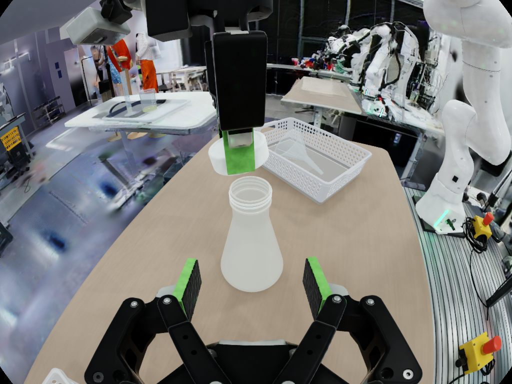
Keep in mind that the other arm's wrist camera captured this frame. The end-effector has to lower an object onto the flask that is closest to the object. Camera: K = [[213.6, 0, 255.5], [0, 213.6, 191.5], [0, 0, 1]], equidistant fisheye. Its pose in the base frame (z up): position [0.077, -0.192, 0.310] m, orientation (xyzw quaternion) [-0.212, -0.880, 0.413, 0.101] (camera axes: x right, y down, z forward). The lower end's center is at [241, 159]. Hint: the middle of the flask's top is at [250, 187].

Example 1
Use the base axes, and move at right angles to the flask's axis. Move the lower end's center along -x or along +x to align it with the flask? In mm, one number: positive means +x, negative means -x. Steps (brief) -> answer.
Move right ≈ 8.7 mm, along [-0.91, 0.41, 0.00]
Move to the far side ≈ 5.7 mm, along [-0.41, -0.91, 0.00]
x: 8.7 × -0.91 + 5.7 × -0.41 = -10.3 mm
So: -10.3
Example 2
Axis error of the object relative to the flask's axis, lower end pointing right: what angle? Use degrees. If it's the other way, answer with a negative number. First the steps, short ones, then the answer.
Lower end at [241, 159]
10 mm back along its center line: [238, 150]
If it were straight, that would be at [240, 150]
The difference has a component of 2.3 px left
At about 1.08 px/mm, that's 2.3 / 1.08 = 2.1 mm
Its top leans asin(2.1 / 10) = 12° that way, so its lower end points right
So: +12
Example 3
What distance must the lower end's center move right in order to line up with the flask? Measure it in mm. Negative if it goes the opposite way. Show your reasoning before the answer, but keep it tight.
Lower end at [241, 159], flask at [250, 187]
Gap along the axis ≈ 39.5 mm
Pushed straight on, it lands at [242, 191]
Its miss has a component of 8.1 px left
Scale that way ≈ 0.93 px/mm
Offset = 8.1 / 0.93 = 8.7 mm
So: +8.7
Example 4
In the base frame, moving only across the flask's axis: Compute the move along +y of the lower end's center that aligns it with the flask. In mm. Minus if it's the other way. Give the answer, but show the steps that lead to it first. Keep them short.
Move right ≈ 8.7 mm, along [-0.91, 0.41, 0.00]
Move to the far side ≈ 5.7 mm, along [-0.41, -0.91, 0.00]
y: 8.7 × 0.41 + 5.7 × -0.91 = -1.6 mm
So: -1.6
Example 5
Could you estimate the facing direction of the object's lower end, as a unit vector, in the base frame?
[-0.18, 0.12, -0.98]
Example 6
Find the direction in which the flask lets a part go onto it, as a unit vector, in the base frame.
[0.00, 0.00, -1.00]
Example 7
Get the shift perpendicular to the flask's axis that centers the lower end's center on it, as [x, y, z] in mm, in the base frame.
[-10.2, -1.7, 0.0]
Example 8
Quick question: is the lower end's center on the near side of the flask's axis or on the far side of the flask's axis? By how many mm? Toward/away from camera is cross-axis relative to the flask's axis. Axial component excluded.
Near side, 5.7 mm
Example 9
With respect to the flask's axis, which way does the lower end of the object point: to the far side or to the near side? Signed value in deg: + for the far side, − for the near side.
-2
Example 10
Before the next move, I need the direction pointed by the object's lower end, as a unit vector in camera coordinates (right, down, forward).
[0.22, 0.76, 0.61]
